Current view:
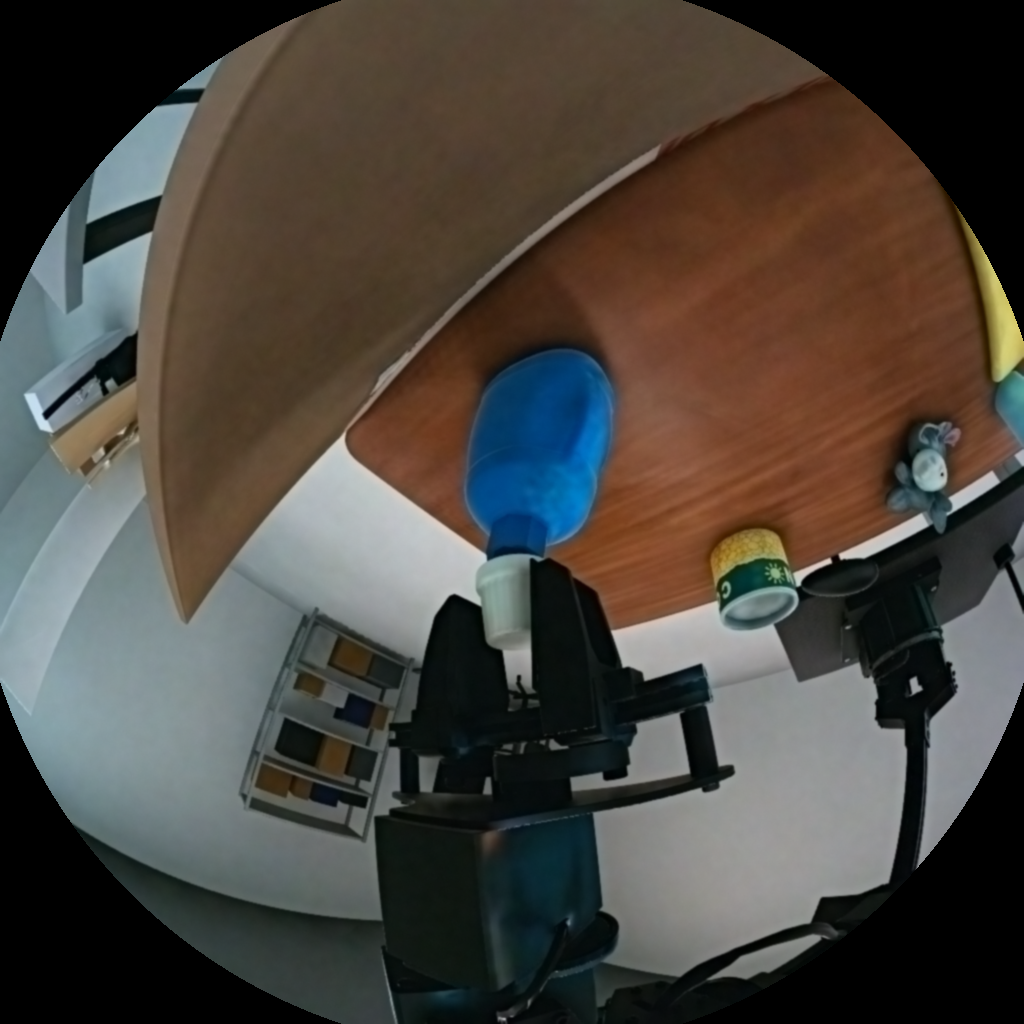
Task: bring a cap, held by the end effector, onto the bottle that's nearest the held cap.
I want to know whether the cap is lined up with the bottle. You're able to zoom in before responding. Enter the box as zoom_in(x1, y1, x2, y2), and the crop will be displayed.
zoom_in(450, 520, 590, 660)
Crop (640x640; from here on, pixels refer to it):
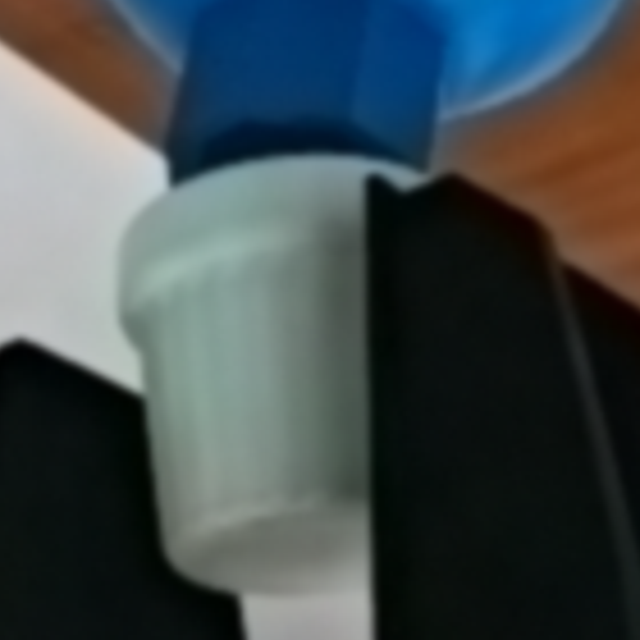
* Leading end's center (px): (295, 242)
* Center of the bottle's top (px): (296, 191)
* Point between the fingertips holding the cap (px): (286, 363)
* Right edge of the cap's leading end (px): (471, 238)
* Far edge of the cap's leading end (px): (278, 322)
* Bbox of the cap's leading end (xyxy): [115, 147, 474, 322]
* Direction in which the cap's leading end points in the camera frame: [-0.07, -0.78, 0.62]
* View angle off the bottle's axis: 57°
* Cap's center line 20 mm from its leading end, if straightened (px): (247, 494)
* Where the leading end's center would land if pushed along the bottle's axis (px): (304, 194)

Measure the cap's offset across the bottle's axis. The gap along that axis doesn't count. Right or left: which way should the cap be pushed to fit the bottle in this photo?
It should be pushed to the left.

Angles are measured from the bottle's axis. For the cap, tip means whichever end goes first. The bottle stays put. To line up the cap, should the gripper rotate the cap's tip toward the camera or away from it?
Rotate the tip 2° away from the camera.

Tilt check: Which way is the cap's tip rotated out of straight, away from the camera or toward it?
The tip is rotated 2° toward the camera.
